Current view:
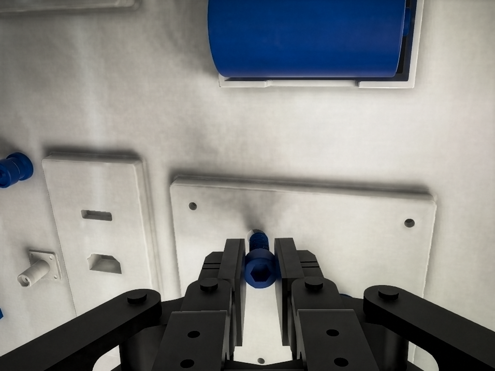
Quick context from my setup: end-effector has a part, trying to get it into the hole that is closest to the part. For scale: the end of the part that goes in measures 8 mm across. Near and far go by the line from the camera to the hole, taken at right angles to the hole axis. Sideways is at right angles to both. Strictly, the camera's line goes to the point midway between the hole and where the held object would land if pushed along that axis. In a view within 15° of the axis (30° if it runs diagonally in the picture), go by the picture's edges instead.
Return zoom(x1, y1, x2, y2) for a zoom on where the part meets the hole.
zoom(210, 200, 310, 300)
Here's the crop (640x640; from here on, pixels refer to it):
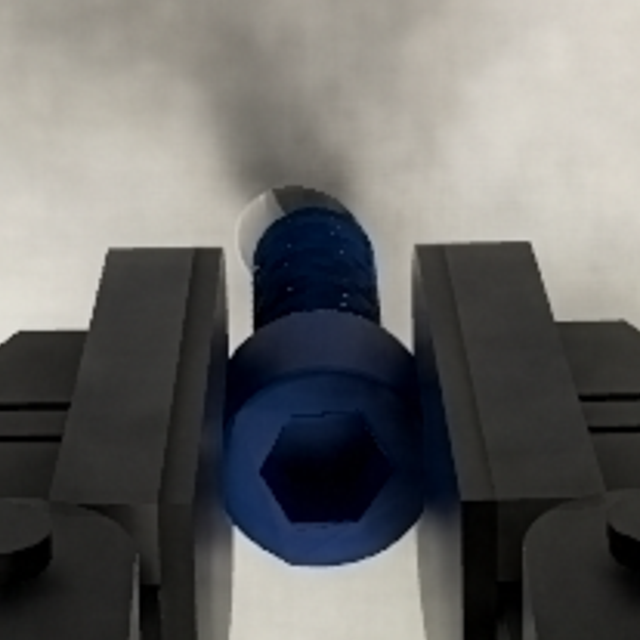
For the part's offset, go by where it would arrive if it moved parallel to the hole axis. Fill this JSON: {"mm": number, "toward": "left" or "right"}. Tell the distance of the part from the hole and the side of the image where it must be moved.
{"mm": 1, "toward": "left"}
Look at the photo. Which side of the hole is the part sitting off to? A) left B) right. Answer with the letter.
B
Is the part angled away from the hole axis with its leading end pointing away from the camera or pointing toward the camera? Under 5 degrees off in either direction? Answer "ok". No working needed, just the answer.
Away
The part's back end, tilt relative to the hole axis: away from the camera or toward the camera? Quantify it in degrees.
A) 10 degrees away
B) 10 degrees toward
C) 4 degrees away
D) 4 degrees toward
B
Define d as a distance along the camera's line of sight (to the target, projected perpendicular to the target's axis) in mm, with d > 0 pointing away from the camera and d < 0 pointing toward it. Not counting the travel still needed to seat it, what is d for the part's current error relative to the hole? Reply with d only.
-2
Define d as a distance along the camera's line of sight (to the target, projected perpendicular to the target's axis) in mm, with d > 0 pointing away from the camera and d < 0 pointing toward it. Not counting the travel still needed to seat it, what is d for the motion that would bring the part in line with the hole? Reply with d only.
2
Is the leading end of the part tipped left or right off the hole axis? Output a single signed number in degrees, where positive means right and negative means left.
-11
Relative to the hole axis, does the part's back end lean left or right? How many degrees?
11 degrees right
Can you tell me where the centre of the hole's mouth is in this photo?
[301, 246]
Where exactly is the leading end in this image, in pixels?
[313, 261]
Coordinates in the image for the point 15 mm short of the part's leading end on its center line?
[319, 364]
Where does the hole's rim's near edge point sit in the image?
[325, 195]
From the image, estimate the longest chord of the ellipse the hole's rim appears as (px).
130
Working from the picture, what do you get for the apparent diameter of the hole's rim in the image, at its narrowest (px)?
109
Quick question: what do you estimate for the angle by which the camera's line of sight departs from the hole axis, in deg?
32
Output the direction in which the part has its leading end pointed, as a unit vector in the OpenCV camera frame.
[0.00, -0.29, 0.96]
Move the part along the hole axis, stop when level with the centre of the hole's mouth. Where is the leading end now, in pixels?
[329, 226]
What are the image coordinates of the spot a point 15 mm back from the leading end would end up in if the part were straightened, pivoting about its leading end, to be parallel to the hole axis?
[258, 380]
